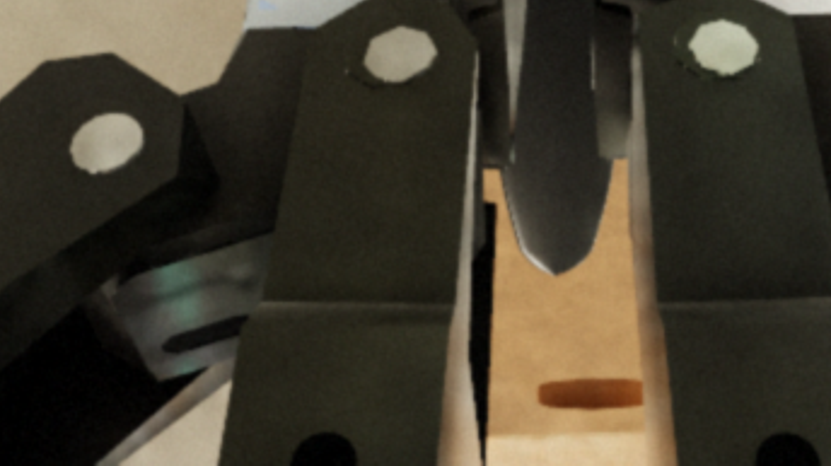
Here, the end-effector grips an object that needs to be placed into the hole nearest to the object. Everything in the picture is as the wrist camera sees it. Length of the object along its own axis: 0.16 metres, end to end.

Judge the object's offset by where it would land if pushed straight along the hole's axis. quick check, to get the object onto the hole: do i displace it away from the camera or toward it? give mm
away from the camera, 8 mm
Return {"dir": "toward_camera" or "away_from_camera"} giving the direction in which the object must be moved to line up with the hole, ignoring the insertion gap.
{"dir": "away_from_camera"}
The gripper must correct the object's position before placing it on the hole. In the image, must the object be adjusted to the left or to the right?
To the right
